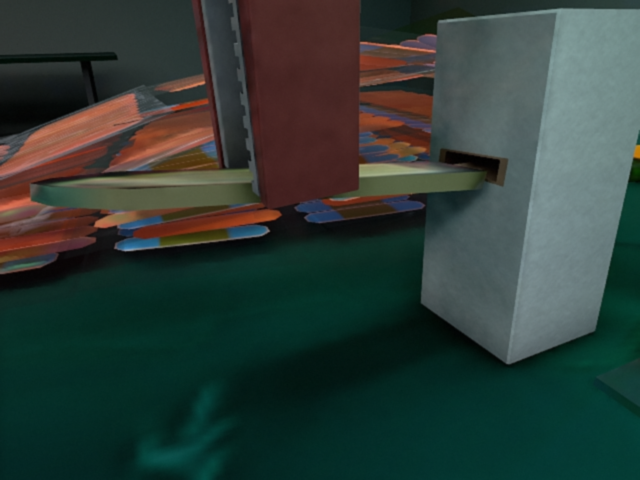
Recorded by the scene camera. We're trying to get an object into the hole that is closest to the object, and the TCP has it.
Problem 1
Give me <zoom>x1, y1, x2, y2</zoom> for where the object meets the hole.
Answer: <zoom>340, 60, 560, 280</zoom>
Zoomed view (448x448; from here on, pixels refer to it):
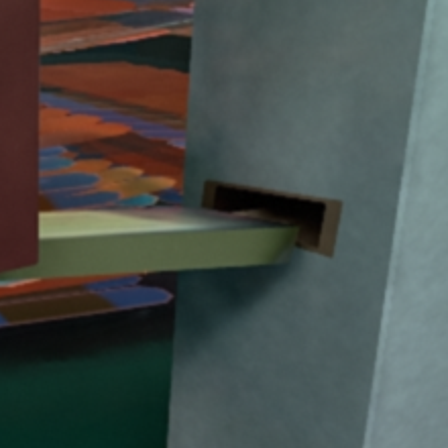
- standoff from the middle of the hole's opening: 1.5 mm
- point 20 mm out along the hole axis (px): (132, 230)
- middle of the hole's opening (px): (264, 210)
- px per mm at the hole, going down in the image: 8.0
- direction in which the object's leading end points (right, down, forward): [0.90, -0.09, 0.43]
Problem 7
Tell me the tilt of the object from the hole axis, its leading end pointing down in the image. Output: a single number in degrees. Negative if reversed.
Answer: 5
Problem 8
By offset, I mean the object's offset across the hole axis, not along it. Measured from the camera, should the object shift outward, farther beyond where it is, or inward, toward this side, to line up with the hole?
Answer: Inward
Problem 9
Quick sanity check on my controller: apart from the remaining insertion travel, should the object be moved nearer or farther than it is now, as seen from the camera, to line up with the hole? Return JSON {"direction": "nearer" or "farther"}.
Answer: {"direction": "nearer"}
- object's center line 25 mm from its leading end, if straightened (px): (78, 257)
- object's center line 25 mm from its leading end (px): (79, 236)
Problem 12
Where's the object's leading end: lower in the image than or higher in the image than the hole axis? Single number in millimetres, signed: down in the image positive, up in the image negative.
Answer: 2.0
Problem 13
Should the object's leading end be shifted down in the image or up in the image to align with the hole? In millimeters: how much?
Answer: up, 2.0 mm
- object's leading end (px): (244, 229)
